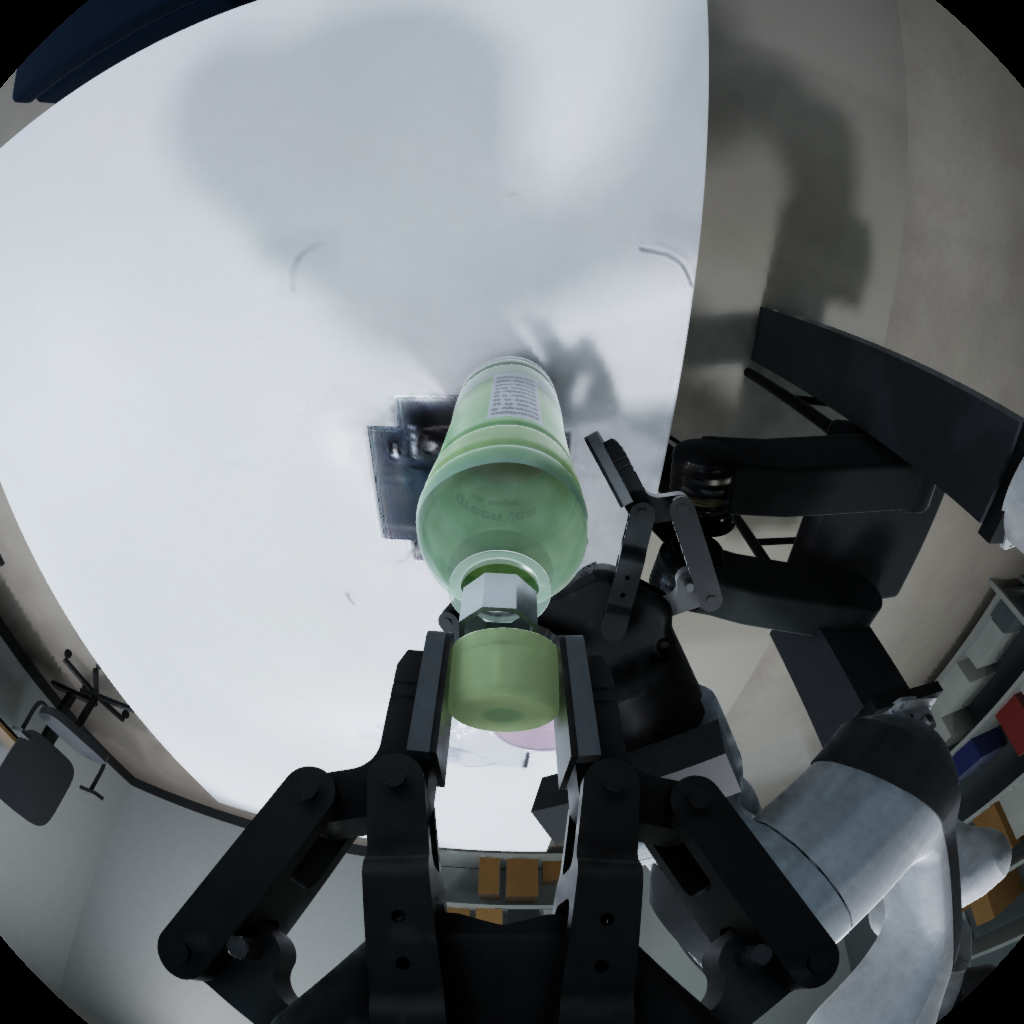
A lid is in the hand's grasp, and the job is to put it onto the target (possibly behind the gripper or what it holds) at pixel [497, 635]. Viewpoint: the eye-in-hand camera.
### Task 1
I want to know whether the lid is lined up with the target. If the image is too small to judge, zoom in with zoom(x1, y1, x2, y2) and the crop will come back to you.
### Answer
zoom(420, 540, 620, 740)
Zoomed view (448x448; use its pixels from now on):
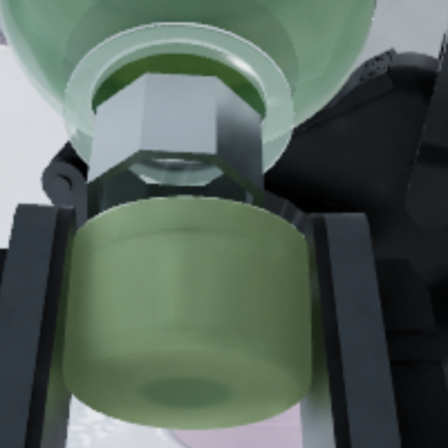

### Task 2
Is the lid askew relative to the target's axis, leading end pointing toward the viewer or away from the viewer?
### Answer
Toward

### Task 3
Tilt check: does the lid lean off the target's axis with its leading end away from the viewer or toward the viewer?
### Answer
Toward
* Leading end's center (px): (190, 258)
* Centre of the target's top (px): (174, 213)
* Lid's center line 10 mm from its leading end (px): (188, 331)
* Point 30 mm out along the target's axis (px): (165, 412)
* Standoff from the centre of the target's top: 7.4 mm
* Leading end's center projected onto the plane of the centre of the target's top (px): (191, 214)
